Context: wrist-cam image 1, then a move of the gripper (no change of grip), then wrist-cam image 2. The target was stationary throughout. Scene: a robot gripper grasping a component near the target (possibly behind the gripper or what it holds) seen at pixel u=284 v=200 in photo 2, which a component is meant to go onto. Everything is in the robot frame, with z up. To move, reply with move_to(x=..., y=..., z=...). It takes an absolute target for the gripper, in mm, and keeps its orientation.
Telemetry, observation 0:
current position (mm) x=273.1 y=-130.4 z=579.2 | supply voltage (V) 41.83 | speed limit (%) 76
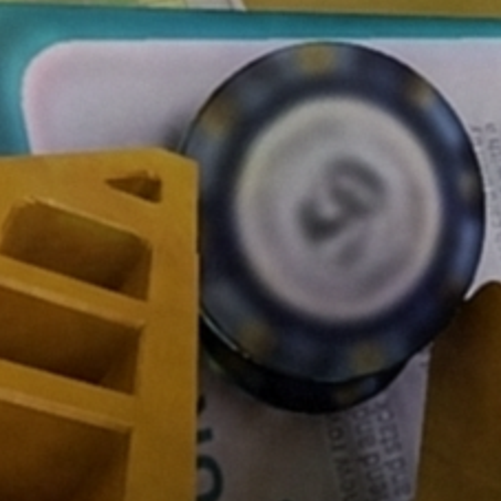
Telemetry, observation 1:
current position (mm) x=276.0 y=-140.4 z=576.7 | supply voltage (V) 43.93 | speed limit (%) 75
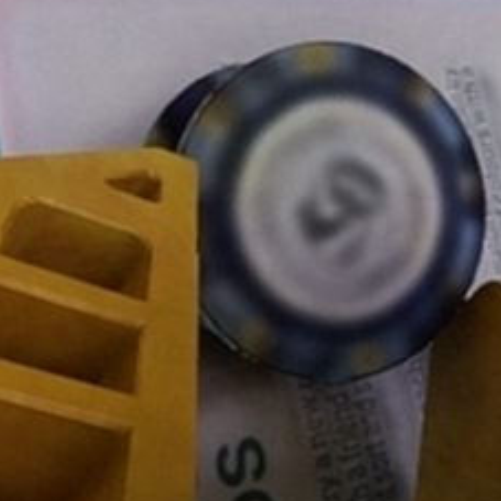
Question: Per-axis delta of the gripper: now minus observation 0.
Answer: x=2.9 y=-10.0 z=-2.5
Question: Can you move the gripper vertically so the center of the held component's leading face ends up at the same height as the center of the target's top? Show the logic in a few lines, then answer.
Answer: Now at x=276.0 y=-140.4 z=576.7
Move by x=0.0 y=0.0 z=-14.6
x: 276.0 + 0.0 = 276.0
y: -140.4 + 0.0 = -140.4
z: 576.7 - 14.6 = 562.1
Answer: move_to(x=276.0, y=-140.4, z=562.1)
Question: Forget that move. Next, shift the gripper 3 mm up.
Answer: move_to(x=276.0, y=-140.4, z=579.7)
